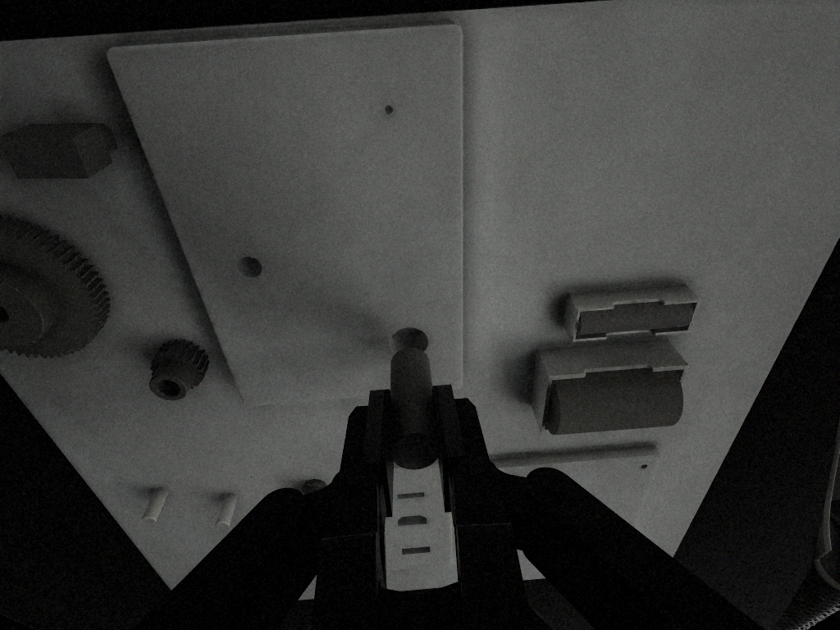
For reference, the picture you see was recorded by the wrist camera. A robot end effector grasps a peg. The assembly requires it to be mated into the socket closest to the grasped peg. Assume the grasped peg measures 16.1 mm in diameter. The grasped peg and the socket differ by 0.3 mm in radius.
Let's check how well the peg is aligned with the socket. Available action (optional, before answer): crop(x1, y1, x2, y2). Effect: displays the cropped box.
crop(300, 270, 520, 490)
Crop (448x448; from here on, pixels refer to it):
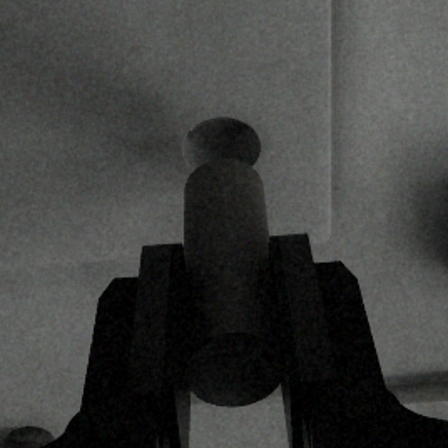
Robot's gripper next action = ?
Tilt the peg's tail end 6 degrees away from the camera, pivoting on its leading end. Shift the peg 1.8 mm away from the camera. Then guide it straight in.
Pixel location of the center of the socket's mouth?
(221, 149)
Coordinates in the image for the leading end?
(224, 190)
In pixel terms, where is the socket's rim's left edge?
(182, 151)
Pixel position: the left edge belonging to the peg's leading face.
(184, 193)
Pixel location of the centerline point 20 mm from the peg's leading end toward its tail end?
(227, 253)
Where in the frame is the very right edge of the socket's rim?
(260, 146)
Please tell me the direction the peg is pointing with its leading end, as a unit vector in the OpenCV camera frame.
[-0.05, -0.49, 0.87]
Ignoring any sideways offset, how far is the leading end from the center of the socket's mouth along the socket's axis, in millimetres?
15.6 mm
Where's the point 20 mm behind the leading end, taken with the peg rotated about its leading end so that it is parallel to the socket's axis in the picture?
(228, 262)
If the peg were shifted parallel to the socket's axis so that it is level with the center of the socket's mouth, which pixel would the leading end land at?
(221, 142)
